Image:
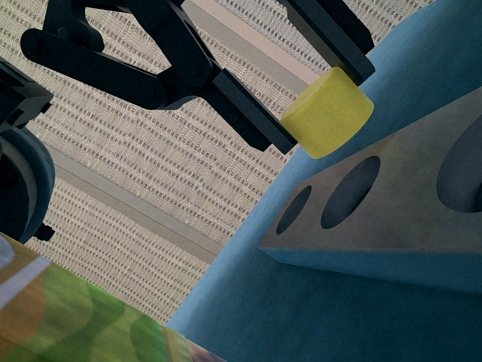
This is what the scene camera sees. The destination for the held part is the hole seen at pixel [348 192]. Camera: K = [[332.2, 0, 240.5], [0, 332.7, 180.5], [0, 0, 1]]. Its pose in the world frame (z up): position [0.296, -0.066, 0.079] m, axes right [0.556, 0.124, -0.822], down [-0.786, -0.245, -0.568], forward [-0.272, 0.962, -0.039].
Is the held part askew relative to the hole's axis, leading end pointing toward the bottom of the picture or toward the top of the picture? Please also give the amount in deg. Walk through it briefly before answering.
Leading end at [341, 131]
10 mm back along its center line: [323, 112]
If it were straight, that would be at [320, 116]
The difference has a component of 4.9 px toward the top of the picture
At about 2.72 px/mm, that's 4.9 / 2.72 = 1.8 mm
Its back end leans asin(1.8 / 10) = 10° that way, so its leading end points toward the bottom of the picture
So: 10° down

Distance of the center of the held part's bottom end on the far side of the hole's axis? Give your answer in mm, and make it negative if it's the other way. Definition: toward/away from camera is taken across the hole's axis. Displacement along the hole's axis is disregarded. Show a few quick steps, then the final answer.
Leading end at [341, 131], hole at [348, 192]
Gap along the axis ≈ 12.1 mm
Pushed straight in, it lands at [366, 149]
Its miss has a component of 12.8 px to the far side
Scale that way ≈ 0.81 px/mm
Offset = 12.8 / 0.81 = 15.8 mm
So: 15.8

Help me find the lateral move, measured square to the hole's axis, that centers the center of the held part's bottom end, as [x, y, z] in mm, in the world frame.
[-15.6, -16.5, 0.0]

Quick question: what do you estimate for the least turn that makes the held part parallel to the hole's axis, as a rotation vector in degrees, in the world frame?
[-5, -11, 0]

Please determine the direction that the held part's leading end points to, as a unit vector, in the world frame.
[-0.19, 0.09, -0.98]

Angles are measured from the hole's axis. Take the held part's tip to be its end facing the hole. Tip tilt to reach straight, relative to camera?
6° toward the camera.

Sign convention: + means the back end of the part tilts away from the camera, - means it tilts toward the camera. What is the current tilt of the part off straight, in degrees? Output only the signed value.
-6

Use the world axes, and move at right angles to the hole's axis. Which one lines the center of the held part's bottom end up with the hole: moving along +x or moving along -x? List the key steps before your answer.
Move toward the bottom of the picture ≈ 16.4 mm, along [-1.00, -0.05, 0.00]
Move to the far side ≈ -15.7 mm, along [-0.05, 1.00, 0.00]
x: 16.4 × -1.0 + -15.7 × -0.05 = -15.6 mm
So: -x

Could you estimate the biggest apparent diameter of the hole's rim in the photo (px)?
91

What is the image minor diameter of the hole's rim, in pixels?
29

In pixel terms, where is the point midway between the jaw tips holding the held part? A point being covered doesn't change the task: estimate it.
[313, 101]

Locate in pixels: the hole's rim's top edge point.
[377, 156]

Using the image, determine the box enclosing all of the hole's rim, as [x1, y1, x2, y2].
[320, 155, 380, 229]

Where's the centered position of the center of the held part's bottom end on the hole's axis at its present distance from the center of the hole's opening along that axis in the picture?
[320, 172]
